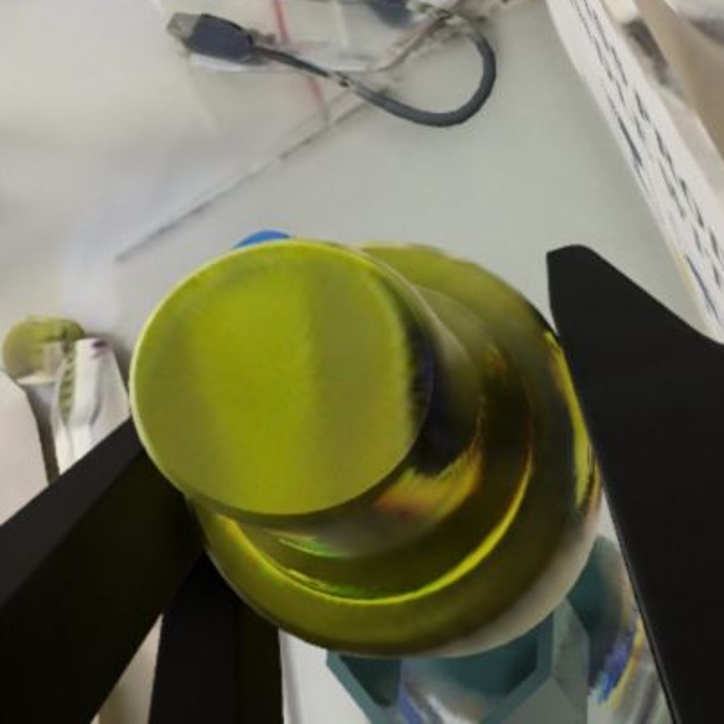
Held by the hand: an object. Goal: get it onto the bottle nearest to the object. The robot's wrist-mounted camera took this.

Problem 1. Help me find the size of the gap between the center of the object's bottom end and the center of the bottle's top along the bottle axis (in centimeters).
2.63
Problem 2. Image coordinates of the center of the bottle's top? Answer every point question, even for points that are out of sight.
(440, 622)
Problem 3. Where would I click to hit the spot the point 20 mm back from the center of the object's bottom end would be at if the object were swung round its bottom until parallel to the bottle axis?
(362, 380)
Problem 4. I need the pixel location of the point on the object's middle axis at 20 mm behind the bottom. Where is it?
(383, 447)
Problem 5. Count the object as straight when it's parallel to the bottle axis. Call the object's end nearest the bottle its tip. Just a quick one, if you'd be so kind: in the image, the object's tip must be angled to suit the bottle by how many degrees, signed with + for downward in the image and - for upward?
+15°
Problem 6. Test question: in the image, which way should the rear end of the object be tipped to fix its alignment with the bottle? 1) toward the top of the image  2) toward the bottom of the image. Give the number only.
1
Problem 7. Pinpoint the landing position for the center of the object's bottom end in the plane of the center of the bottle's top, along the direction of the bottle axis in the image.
(492, 569)
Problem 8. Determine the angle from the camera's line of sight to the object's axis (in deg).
11
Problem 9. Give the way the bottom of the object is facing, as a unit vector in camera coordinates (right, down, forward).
[0.24, 0.27, 0.93]
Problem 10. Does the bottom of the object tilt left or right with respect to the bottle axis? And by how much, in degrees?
4° left
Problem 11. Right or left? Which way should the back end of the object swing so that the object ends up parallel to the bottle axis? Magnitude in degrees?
4° left
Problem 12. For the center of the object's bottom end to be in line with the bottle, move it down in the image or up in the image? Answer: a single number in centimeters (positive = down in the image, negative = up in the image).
0.47
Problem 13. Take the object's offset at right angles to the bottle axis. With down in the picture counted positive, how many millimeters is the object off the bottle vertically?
-4.7 mm
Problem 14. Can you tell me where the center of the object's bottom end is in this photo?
(428, 476)
